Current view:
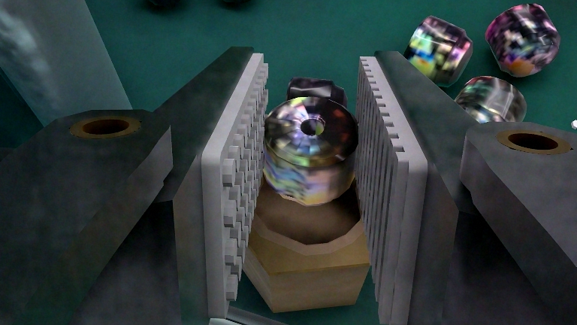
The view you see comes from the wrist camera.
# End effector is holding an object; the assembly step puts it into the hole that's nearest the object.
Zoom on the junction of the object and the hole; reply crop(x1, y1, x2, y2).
crop(230, 70, 470, 310)
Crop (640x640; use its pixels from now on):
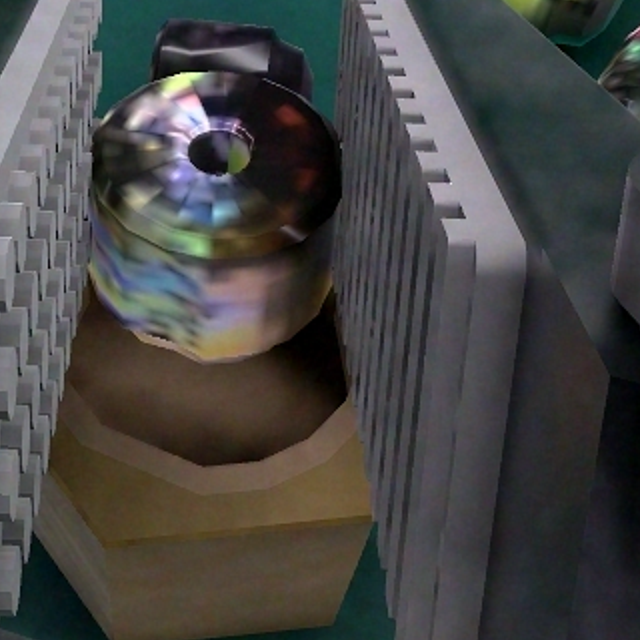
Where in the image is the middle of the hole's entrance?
(211, 320)
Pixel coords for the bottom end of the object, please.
(207, 298)
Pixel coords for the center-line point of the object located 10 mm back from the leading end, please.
(214, 214)
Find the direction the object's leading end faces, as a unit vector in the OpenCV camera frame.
[-0.02, 0.65, 0.76]
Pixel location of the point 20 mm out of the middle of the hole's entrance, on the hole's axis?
(220, 191)
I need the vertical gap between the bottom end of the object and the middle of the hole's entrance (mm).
2.6 mm
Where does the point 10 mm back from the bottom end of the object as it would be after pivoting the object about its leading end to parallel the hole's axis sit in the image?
(211, 236)
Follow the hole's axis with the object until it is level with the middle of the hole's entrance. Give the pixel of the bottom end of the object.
(206, 313)
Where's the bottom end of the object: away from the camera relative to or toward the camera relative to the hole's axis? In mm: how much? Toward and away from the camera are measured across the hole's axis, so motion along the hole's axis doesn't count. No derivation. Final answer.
Away, 0.7 mm
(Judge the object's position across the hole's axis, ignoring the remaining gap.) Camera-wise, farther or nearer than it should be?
Farther
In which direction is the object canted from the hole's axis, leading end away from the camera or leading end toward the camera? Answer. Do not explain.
Toward
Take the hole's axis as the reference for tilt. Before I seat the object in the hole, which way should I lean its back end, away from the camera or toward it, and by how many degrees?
Toward the camera, by 11 degrees.
